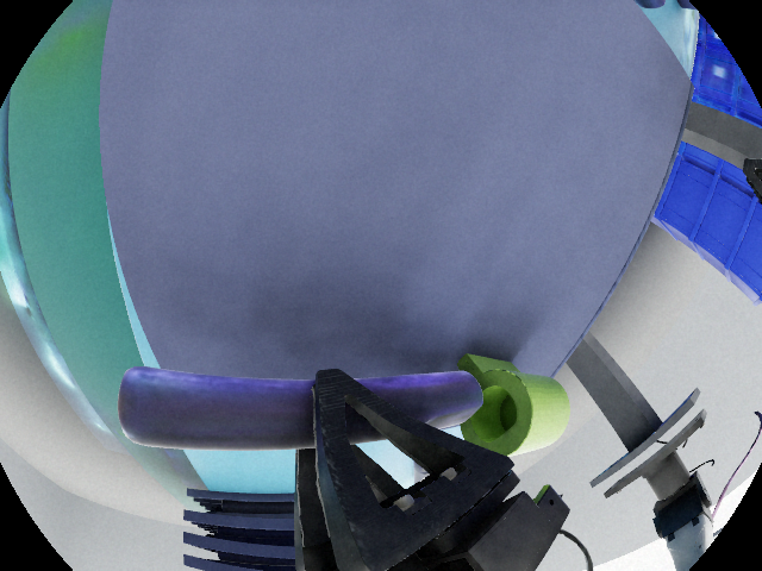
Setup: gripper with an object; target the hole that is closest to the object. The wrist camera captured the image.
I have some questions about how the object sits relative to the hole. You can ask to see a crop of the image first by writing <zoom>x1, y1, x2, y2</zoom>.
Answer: <zoom>260, 260, 540, 540</zoom>
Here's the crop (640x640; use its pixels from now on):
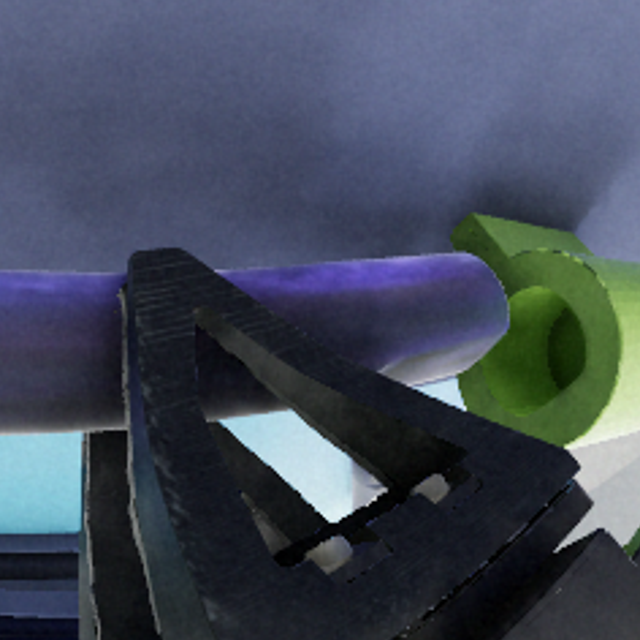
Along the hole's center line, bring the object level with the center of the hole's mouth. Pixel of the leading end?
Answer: (476, 313)
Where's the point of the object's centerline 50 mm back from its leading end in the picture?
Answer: (316, 335)
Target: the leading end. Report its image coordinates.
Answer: (463, 312)
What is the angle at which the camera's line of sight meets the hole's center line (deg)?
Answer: 36°
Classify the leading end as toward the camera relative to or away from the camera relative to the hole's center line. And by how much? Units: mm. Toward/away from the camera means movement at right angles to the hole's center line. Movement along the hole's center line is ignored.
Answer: away, 20 mm
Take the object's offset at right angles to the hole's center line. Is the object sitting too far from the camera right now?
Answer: Yes
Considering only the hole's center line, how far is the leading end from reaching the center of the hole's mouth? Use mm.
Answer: 5 mm
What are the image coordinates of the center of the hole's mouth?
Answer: (530, 352)
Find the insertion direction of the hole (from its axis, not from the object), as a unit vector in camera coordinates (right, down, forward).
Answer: [0.84, 0.29, 0.46]
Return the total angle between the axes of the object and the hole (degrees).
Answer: 10°
